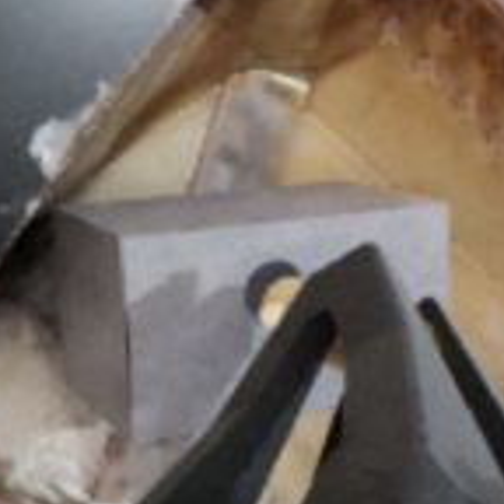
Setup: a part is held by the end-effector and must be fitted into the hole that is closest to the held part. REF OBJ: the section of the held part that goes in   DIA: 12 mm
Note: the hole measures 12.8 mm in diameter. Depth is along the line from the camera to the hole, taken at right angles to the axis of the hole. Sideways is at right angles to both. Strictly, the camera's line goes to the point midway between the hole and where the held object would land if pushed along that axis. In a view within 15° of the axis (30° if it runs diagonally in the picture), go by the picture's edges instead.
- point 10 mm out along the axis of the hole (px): (300, 303)
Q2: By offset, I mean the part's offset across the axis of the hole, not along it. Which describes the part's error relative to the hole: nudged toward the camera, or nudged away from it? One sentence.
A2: It's nudged toward the camera.
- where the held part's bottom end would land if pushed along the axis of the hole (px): (254, 293)
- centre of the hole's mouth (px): (275, 293)
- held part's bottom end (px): (287, 307)
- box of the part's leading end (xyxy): [259, 276, 315, 338]
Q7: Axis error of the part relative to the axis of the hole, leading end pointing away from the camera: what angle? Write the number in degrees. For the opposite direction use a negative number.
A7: -0.5
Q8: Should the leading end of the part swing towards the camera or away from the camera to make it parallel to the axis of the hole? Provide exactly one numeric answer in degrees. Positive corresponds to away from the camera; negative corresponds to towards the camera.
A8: +0.5
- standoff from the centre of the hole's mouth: 13.7 mm
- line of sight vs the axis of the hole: 28.8°
